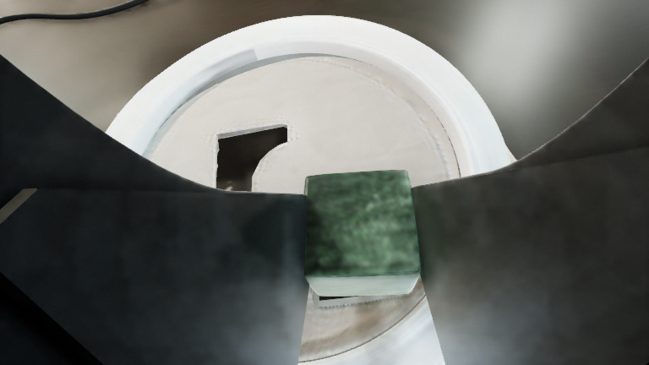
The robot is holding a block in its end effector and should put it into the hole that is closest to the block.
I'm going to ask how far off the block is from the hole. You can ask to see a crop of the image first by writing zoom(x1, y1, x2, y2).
zoom(300, 145, 520, 365)
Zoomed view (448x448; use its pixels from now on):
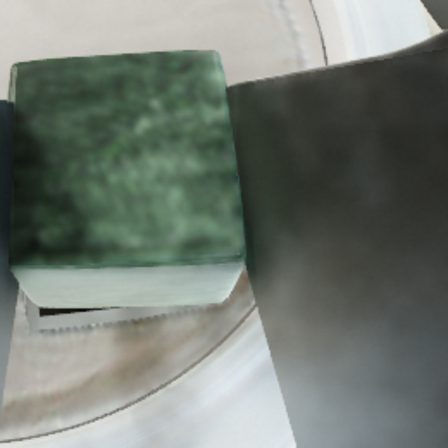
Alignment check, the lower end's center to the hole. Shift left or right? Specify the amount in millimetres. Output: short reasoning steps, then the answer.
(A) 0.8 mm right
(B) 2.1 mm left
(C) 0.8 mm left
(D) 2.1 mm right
Lower end at (125, 215), hole at (114, 224)
Gap along the axis ≈ 16.9 mm
Pushed straight in, it lands at (126, 239)
Its miss has a component of 11.6 px right
Scale that way ≈ 5.41 px/mm
Offset = 11.6 / 5.41 = 2.1 mm
Final answer: B
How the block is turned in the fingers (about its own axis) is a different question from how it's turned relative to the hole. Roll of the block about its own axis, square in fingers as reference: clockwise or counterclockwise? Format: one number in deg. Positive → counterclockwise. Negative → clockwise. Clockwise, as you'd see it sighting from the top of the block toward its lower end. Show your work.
Across its lower end, its midline runs from (35, 219) to (217, 211)
Square in the fingers, that would run from (35, 220) to (217, 210)
So it's rolled about 1° clockwise
Final answer: -1
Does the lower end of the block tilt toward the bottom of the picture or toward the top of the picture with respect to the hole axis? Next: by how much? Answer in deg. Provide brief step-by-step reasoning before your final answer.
Lower end at (125, 215)
20 mm back along its center line: (120, 174)
If it were straight, that would be at (123, 178)
The difference has a component of 3.2 px toward the top of the picture
At about 6.88 px/mm, that's 3.2 / 6.88 = 0.5 mm
Its top leans asin(0.5 / 20) = 1° that way, so its lower end points toward the bottom of the picture
Final answer: 1° down
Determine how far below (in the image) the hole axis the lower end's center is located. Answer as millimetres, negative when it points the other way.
2.9
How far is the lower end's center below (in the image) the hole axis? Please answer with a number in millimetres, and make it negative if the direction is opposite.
2.9
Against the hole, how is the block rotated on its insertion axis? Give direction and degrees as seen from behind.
Clockwise 8°
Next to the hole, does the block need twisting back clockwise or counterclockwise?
counterclockwise
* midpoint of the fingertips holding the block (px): (114, 121)
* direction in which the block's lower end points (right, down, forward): [0.12, 0.45, 0.88]
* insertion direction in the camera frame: [0.11, 0.43, 0.90]
